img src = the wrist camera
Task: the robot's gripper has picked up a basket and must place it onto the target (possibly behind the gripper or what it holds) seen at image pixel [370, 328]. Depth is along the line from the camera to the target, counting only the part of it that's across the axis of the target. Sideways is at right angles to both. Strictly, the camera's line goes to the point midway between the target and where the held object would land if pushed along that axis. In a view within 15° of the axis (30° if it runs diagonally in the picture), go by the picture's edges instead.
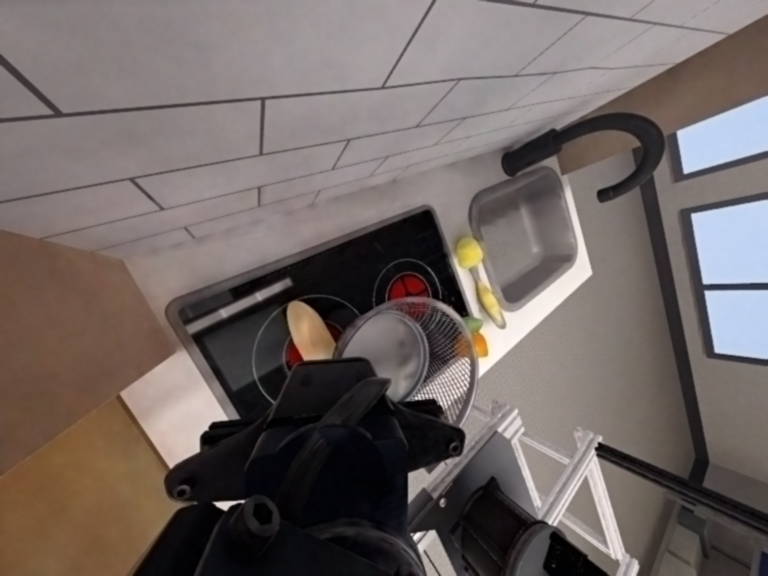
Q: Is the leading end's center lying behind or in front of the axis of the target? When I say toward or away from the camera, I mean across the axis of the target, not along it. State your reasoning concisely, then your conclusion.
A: Leading end at (382, 359), target at (370, 328)
Gap along the axis ≈ 51.7 mm
Pushed straight on, it lands at (358, 347)
Its miss has a component of 3.3 px toward the viewer
Scale that way ≈ 0.89 px/mm
Offset = 3.3 / 0.89 = 3.7 mm
So: in front
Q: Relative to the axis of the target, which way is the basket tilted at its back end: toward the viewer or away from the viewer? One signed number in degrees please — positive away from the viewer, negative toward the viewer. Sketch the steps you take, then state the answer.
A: If it were straight, the basket would be seen about 31° from end-on
It's seen about 30° from end-on
Its back end leans 31 - 30 = 1° toward the viewer, so its leading end points away from the viewer
So: -1
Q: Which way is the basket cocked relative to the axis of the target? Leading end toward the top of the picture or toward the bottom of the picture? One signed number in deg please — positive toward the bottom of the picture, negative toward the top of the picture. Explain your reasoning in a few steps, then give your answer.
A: Leading end at (382, 359)
50 mm back along its center line: (413, 383)
If it were straight, that would be at (417, 378)
The difference has a component of 6.2 px toward the bottom of the picture
At about 1.64 px/mm, that's 6.2 / 1.64 = 3.8 mm
Its back end leans asin(3.8 / 50) = 4° that way, so its leading end points toward the top of the picture
So: -4
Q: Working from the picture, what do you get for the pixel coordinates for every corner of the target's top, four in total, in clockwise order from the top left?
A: (173, 308), (430, 207), (478, 339), (286, 495)
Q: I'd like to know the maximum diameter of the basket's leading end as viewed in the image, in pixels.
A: 105 px
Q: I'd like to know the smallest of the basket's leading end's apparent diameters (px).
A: 90 px
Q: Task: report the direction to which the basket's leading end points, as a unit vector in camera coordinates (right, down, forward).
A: [-0.41, -0.03, 0.91]
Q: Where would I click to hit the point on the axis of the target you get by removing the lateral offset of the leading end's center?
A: (395, 335)
